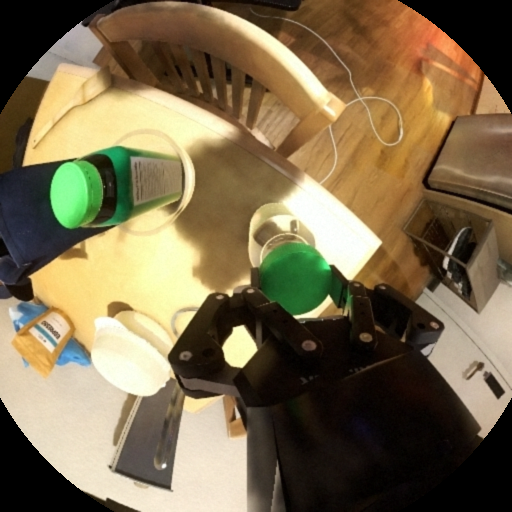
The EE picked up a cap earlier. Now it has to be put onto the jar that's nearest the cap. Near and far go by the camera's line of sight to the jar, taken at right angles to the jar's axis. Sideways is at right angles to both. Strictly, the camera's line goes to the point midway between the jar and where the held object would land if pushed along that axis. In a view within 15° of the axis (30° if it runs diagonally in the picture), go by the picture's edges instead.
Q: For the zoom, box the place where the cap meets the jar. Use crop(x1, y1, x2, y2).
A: crop(220, 210, 360, 350)
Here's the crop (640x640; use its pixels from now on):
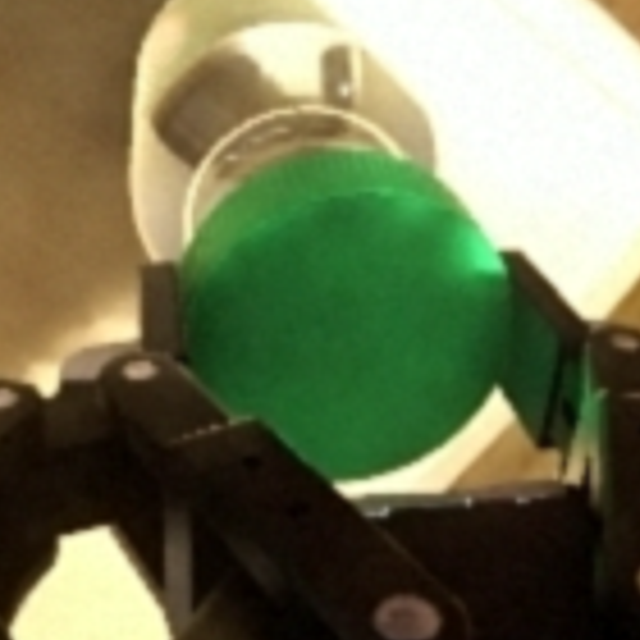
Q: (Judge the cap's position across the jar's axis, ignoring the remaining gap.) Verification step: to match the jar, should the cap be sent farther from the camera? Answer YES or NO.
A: YES
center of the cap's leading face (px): [334, 302]
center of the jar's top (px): [306, 228]
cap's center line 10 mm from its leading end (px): [345, 330]
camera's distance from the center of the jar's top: 20.7 cm
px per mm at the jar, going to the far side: 4.0
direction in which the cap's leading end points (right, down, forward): [-0.03, -0.39, 0.92]
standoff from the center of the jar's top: 40.4 mm
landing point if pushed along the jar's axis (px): [302, 215]
